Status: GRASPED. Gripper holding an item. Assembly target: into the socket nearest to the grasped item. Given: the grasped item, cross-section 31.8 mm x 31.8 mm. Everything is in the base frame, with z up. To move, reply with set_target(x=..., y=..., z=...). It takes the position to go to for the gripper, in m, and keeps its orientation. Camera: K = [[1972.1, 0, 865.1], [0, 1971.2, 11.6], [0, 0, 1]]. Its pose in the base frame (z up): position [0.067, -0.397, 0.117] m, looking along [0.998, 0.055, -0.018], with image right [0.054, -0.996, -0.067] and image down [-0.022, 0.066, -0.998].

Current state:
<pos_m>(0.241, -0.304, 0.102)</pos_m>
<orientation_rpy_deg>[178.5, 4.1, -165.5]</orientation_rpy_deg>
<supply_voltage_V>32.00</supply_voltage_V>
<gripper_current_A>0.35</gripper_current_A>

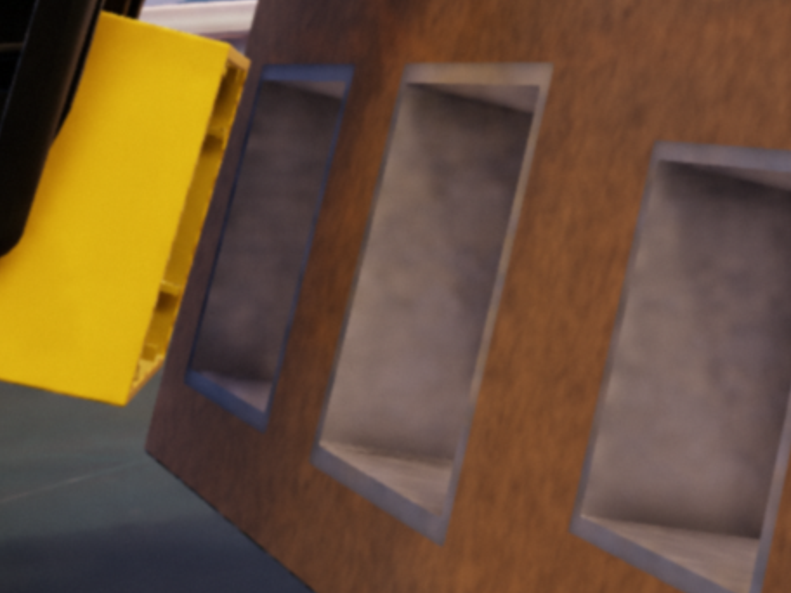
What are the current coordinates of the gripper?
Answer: (0.241, -0.304, 0.102)

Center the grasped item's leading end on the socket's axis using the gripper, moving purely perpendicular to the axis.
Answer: set_target(x=0.232, y=-0.310, z=0.101)
